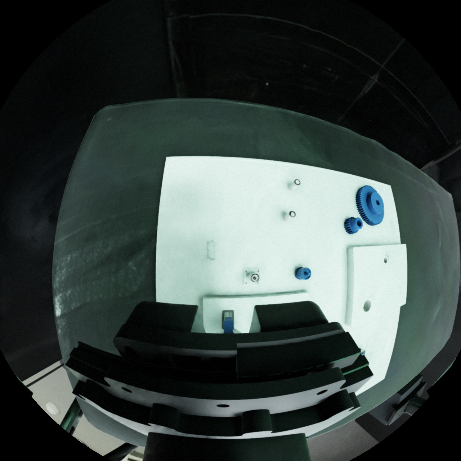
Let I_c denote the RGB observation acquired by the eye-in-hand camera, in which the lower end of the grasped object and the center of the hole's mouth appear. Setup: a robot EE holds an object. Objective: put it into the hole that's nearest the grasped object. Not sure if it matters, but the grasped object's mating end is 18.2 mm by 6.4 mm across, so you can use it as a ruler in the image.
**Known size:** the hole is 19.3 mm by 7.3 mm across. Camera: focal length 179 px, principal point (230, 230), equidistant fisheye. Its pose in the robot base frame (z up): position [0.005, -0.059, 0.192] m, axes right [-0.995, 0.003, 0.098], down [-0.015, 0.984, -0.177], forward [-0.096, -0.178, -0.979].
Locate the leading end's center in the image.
(228, 325)
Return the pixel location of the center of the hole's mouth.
(227, 321)
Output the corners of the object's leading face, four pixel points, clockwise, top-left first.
(224, 317), (231, 317), (231, 333), (225, 333)
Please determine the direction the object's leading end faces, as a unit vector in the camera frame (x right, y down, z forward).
[-0.01, 0.04, 1.00]
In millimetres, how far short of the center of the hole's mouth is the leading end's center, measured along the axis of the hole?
Can't tell exactly at this size: about 0 to 14 mm. A closer look would settle it.
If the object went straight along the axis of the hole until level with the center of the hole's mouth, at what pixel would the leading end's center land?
(227, 322)
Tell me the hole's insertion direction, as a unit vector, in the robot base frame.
[0.00, 0.00, -1.00]
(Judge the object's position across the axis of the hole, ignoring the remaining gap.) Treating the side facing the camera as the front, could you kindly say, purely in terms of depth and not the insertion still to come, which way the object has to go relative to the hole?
Toward the front
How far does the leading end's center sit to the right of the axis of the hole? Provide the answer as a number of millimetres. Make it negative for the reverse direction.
-1
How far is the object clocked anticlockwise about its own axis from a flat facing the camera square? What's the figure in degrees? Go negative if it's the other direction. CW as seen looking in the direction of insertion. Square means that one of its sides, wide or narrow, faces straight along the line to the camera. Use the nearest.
1
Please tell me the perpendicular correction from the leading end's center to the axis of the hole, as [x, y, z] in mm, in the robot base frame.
[-0.2, -1.8, 0.0]
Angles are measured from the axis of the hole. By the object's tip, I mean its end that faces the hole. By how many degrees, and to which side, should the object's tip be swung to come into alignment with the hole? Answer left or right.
7 degrees, left
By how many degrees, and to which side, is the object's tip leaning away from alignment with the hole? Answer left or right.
7 degrees, right
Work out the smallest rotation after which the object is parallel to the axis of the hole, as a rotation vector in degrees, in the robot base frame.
[8, -5, 0]
